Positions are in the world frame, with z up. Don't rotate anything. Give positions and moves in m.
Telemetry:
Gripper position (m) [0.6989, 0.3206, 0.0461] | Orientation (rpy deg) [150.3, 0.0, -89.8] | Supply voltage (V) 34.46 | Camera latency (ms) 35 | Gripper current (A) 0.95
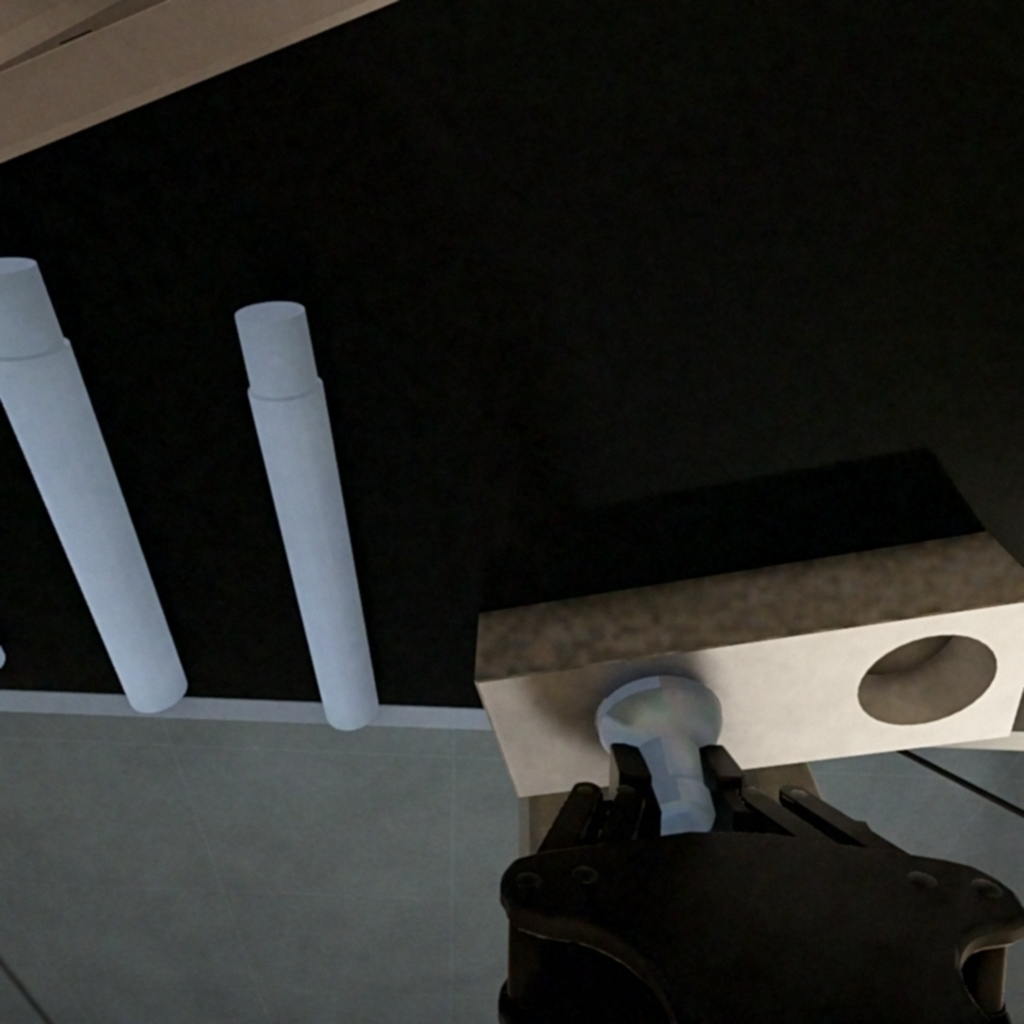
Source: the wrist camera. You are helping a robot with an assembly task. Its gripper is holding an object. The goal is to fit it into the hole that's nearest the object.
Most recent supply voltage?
34.46 V

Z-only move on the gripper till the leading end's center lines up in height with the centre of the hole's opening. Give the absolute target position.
[0.6989, 0.3206, 0.0434]
